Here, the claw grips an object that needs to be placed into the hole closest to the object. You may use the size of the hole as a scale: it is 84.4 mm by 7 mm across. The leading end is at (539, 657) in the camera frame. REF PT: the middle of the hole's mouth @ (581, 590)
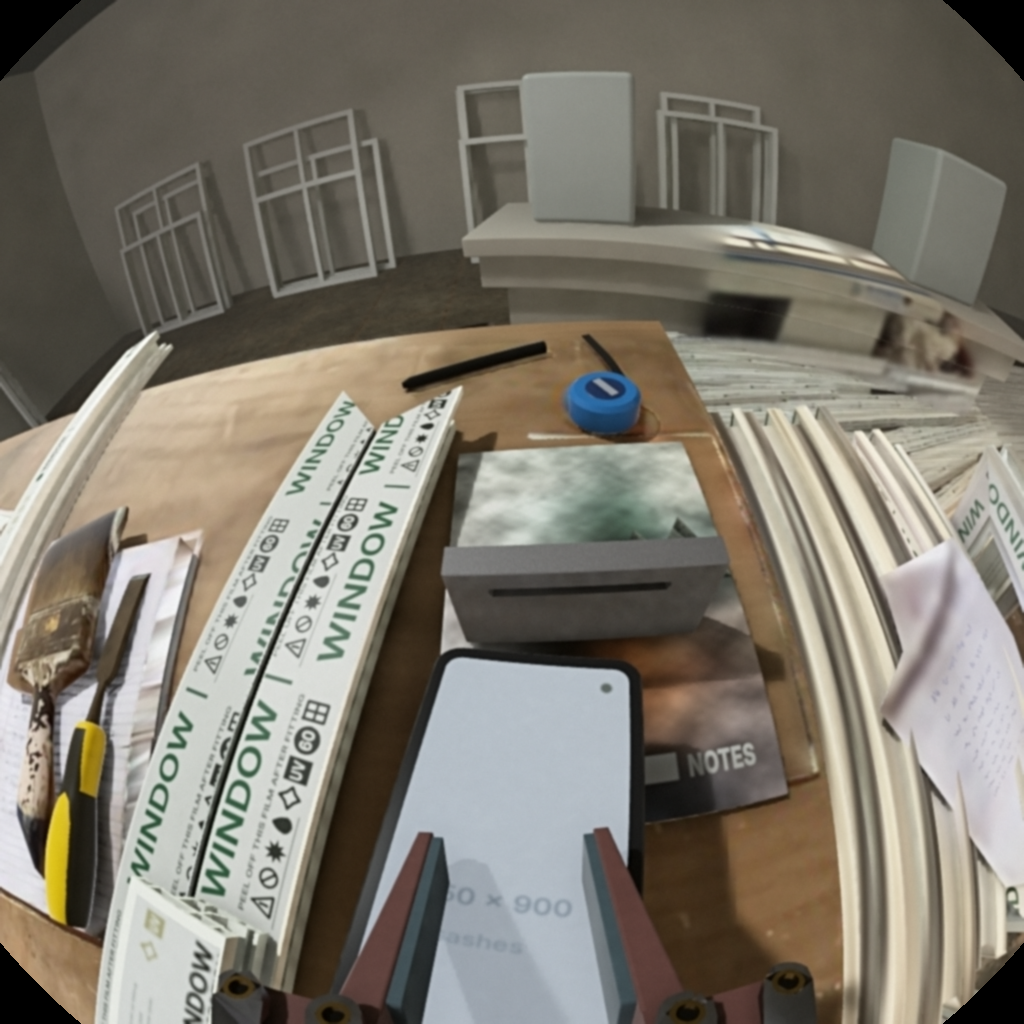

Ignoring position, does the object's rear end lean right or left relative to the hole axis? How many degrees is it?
5.8 deg left
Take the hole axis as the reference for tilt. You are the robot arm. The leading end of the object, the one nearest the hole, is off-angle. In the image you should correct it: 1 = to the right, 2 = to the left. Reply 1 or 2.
2
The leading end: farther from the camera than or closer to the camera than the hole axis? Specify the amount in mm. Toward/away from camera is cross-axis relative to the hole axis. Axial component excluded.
3 mm closer
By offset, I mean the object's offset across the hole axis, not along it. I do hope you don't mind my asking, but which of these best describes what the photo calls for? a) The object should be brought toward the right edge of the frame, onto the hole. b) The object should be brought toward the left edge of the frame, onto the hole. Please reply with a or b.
a
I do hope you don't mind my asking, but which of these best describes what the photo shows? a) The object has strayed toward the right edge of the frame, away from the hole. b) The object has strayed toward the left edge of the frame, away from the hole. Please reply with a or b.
b
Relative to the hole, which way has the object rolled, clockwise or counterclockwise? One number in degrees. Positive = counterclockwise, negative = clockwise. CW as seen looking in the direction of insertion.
-1.0
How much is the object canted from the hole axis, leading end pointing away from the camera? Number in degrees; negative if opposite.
15.5
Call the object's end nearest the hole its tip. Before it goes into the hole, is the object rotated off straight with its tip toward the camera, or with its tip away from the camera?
It's rotated with its tip away from the camera.
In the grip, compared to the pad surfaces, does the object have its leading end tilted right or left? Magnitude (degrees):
9.5 deg right
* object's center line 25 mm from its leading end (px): (532, 707)
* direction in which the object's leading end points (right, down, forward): [0.15, -0.55, 0.82]
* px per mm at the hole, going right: 2.2
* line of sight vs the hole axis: 58.8 deg
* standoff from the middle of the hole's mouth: 33 mm
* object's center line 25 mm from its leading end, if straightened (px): (539, 714)
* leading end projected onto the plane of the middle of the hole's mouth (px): (538, 589)
